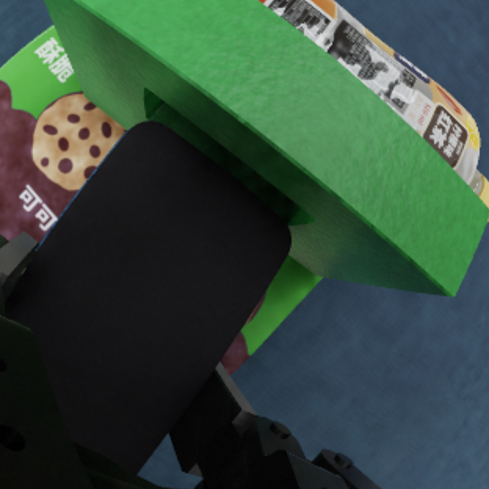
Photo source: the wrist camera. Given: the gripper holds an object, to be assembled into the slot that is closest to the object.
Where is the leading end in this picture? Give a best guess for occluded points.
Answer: (217, 174)
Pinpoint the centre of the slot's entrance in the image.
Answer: (222, 163)
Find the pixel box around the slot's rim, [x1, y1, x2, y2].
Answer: [142, 84, 319, 227]
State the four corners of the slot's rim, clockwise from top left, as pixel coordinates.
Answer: (142, 84), (319, 222), (286, 227), (145, 117)
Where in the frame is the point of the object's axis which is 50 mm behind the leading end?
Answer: (112, 325)
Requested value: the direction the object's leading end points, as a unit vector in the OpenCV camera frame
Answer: [0.55, -0.80, 0.24]
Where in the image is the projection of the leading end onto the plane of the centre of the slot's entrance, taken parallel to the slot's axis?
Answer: (222, 167)
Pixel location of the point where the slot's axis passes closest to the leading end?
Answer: (217, 170)
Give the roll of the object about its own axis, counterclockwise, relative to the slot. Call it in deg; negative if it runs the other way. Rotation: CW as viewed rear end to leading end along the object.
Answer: -13
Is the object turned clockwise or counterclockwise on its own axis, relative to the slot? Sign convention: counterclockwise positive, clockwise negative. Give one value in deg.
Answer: -13
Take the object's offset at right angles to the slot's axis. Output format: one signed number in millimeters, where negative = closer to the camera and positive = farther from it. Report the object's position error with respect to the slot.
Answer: 3
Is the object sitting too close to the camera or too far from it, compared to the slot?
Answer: Too far
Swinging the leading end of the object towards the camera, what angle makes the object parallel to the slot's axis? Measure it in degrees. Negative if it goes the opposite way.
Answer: 1
